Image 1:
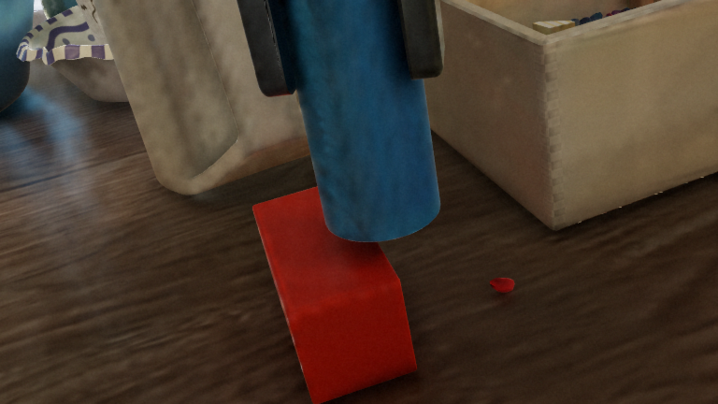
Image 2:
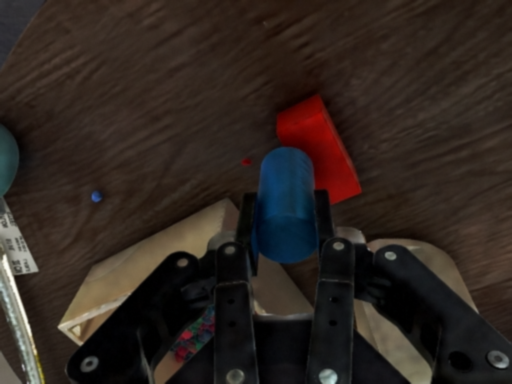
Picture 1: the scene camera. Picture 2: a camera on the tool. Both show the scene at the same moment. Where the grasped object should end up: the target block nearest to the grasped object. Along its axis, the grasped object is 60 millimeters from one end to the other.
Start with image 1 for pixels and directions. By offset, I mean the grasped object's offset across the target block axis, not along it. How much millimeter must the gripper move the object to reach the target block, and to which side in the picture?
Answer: 18 mm to the left
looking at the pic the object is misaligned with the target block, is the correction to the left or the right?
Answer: to the left
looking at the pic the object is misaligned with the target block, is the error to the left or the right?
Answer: to the right
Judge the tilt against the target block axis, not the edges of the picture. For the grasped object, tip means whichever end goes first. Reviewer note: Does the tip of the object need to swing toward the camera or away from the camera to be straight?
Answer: The tip needs to swing 3° away from the camera.
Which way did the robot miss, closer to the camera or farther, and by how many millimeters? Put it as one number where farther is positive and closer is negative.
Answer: -6 mm
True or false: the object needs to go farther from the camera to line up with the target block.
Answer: True
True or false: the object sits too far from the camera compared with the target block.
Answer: False
